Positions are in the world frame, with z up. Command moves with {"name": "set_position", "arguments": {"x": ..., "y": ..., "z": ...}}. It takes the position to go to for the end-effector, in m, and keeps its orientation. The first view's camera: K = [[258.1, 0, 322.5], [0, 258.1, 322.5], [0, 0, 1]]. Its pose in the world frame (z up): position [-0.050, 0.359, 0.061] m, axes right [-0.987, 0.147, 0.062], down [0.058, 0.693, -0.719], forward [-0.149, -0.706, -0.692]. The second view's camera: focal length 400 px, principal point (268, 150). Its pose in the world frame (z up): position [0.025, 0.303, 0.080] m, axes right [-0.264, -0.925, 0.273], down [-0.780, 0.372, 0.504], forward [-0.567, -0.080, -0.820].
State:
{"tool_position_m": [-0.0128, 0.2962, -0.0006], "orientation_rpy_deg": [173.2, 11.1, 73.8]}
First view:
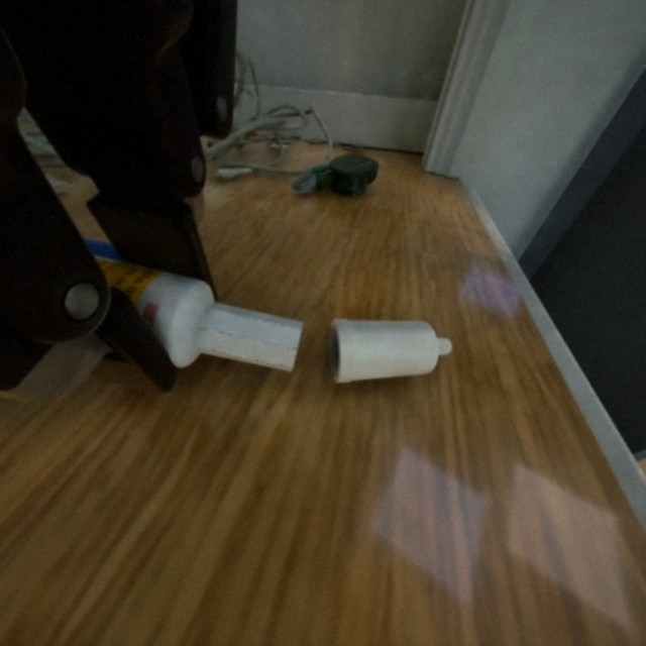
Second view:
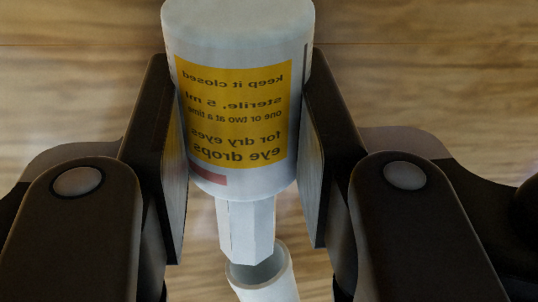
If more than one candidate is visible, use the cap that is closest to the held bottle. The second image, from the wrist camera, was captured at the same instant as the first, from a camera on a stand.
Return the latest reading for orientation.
[173.2, 11.1, 73.8]
